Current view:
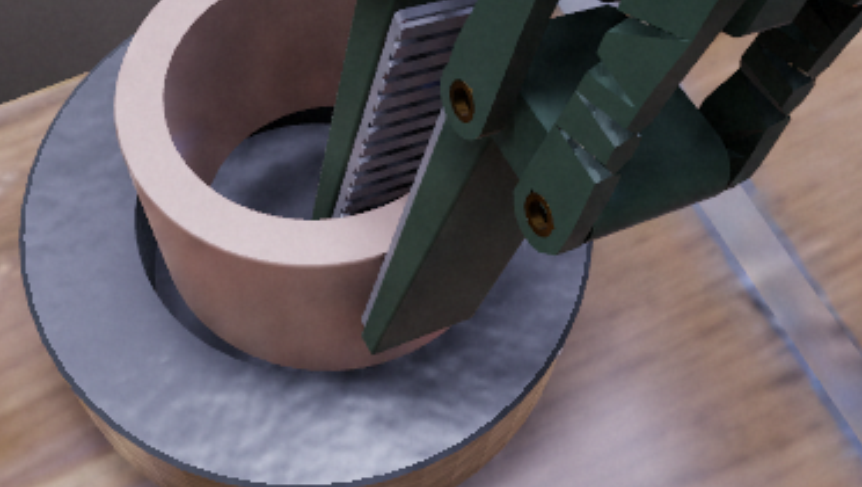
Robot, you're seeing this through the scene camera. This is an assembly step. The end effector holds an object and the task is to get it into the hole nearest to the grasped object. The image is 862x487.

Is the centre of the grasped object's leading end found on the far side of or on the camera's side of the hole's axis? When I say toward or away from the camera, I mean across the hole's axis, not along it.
camera's side
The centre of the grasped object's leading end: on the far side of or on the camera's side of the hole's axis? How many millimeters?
4.4 mm to the camera's side
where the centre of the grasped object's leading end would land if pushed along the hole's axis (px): (334, 221)
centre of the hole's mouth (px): (310, 206)
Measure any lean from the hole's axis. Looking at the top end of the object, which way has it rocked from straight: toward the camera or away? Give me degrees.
Away from the camera, 3°
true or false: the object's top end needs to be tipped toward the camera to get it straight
true
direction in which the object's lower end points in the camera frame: [-0.01, 0.50, 0.87]
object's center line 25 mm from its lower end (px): (327, 154)
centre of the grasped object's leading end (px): (334, 212)
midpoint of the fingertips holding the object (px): (393, 267)
